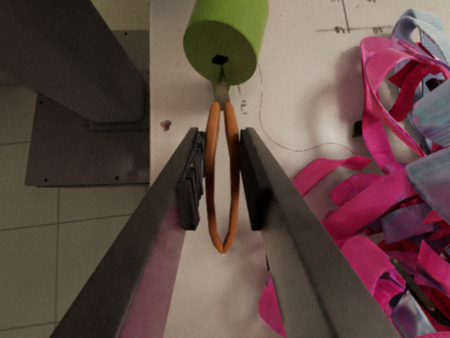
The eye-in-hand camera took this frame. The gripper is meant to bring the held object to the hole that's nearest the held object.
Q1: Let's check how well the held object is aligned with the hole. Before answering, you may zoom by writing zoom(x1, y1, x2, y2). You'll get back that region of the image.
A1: zoom(180, 30, 280, 130)
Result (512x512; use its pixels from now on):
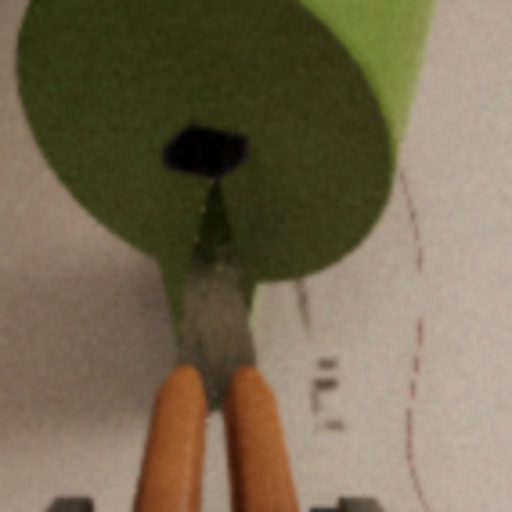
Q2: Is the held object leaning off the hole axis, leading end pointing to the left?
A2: yes
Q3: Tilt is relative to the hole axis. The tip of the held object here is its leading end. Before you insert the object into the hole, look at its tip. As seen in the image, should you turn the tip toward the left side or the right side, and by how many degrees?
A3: The right side, 14.3 degrees
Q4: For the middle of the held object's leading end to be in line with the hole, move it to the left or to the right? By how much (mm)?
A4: left, 1.5 mm
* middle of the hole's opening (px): x=204, y=153
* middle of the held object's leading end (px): x=213, y=169
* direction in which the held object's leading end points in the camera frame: [-0.01, -0.99, 0.14]
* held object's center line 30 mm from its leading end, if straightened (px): x=148, y=402
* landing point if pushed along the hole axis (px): x=217, y=156
